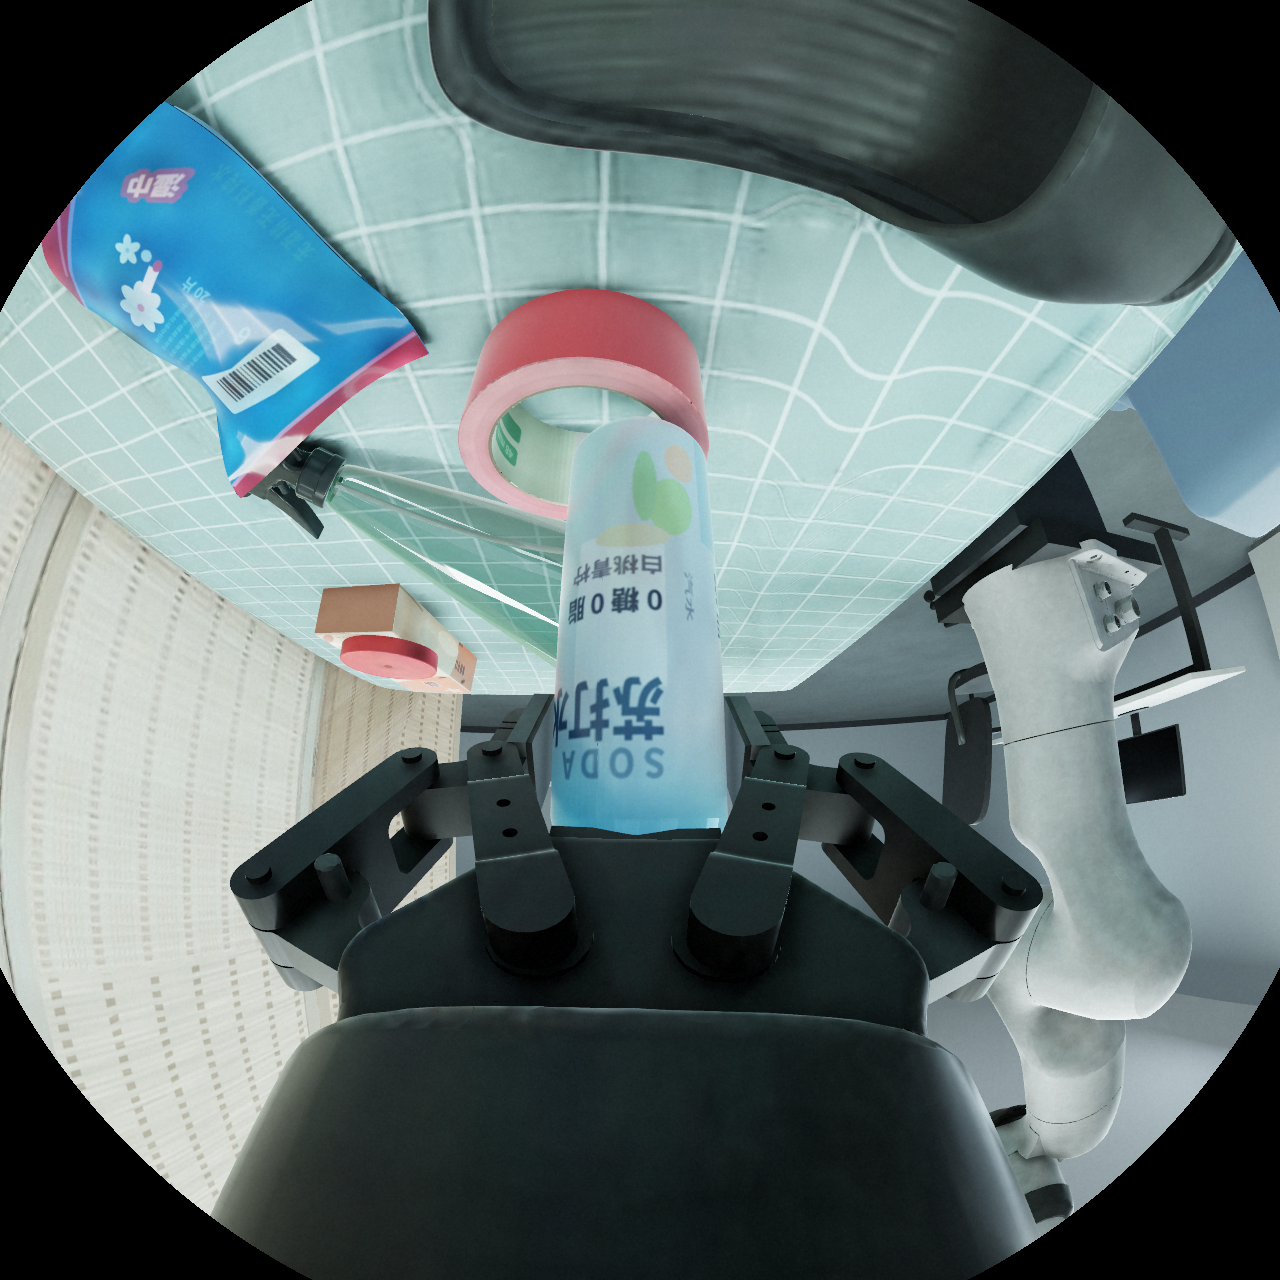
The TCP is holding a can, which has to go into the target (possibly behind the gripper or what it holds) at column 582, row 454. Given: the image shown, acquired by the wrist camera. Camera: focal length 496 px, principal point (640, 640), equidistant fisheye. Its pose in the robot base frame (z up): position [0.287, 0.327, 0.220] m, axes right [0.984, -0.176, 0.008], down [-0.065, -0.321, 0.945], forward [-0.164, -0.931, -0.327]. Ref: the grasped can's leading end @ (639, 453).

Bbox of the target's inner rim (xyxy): [491, 388, 674, 505]
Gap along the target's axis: 3 mm
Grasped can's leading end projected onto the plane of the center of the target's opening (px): (639, 448)
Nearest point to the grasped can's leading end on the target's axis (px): (582, 459)
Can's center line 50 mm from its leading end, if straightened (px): (640, 564)
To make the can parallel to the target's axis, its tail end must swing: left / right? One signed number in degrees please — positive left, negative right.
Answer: -0.5
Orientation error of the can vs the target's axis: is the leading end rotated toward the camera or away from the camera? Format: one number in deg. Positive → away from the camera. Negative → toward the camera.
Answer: 1.2
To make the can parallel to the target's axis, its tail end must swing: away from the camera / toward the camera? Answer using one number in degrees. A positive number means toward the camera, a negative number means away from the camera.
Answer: -1.2
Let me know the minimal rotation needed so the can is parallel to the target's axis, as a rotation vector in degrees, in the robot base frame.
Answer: [1, 0, 0]
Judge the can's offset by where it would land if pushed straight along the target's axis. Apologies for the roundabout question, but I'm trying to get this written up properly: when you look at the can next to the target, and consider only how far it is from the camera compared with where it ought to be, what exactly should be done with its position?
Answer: Move it farther from the camera
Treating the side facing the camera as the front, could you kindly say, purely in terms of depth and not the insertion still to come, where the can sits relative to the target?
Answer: In front of it
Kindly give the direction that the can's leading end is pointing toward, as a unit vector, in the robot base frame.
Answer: [0.00, -0.02, -1.00]
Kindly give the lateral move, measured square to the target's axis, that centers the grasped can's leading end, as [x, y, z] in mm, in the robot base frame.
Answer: [-23.0, 0.9, 0.0]
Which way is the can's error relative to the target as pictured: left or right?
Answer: Right
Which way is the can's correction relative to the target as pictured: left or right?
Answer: Left
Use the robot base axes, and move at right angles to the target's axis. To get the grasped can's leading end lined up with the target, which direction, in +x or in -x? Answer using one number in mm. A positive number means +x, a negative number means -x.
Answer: -23
